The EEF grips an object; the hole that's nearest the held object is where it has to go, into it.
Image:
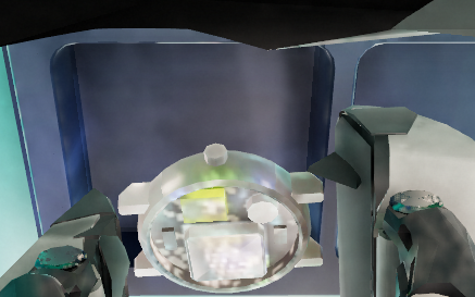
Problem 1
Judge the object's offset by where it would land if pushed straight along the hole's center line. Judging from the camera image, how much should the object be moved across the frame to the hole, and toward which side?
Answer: 6.9 mm toward the left
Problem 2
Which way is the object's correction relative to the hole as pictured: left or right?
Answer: Left
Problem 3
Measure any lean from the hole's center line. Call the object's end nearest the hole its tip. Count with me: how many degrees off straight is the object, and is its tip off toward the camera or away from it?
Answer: 8 degrees, toward the camera.
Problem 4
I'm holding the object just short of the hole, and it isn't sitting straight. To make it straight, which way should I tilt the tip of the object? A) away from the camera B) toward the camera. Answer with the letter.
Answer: A
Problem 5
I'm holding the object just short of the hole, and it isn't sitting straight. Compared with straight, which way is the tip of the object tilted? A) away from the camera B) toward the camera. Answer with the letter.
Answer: B
